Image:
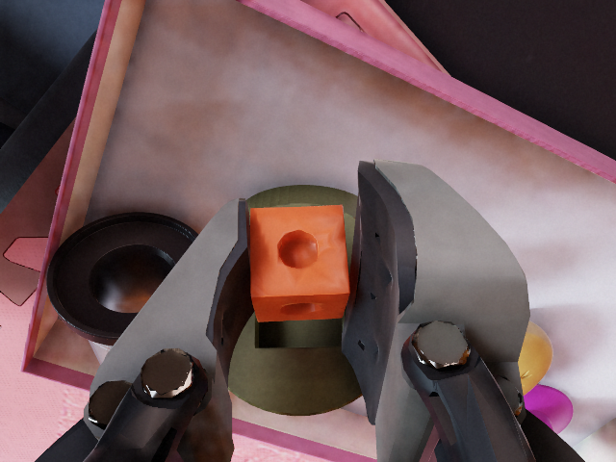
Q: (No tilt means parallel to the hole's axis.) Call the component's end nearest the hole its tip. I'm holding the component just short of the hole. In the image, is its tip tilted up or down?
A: Down
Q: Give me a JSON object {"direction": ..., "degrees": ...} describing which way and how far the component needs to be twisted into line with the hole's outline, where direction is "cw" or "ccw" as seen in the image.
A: {"direction": "cw", "degrees": 2}
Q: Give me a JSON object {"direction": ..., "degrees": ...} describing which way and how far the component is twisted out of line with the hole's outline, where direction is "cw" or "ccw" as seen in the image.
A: {"direction": "ccw", "degrees": 2}
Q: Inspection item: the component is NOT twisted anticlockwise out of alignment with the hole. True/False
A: False
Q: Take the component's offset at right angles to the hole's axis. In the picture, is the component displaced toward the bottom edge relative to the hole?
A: No
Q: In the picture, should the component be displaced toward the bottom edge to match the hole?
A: Yes
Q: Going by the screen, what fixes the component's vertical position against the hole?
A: Bring it lower
